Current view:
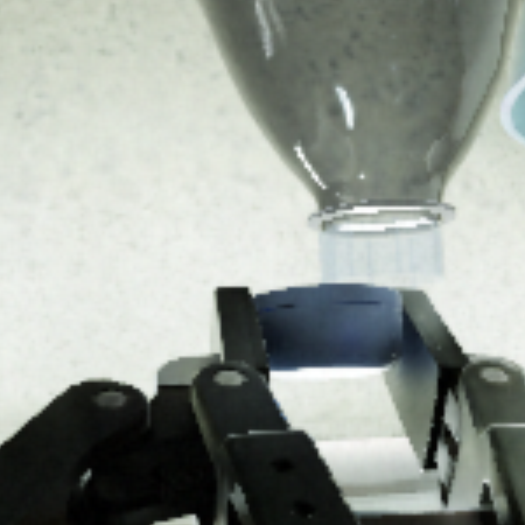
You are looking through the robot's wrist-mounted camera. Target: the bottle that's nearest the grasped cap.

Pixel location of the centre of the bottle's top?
[384, 283]
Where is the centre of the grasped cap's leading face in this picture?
[322, 298]
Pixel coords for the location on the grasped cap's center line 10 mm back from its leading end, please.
[325, 347]
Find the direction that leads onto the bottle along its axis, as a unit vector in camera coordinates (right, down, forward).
[-0.02, -1.00, 0.09]
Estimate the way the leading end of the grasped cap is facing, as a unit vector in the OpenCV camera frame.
[-0.02, -0.99, 0.17]
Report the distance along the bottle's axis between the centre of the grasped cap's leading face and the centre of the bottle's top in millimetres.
3.3 mm
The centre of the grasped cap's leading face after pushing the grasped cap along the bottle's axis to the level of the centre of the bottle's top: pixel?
[321, 282]
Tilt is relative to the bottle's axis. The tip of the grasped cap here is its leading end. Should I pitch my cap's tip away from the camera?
No.
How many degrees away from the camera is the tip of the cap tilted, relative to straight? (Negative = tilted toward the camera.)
4°
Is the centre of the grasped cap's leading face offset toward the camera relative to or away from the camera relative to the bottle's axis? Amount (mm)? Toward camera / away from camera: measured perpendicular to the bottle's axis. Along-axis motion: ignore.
Hard to tell from this view: probably between 21.0 mm toward and 3.0 mm away. A closer look or another angle would help.
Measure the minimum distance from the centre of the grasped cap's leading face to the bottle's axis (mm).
13.9 mm
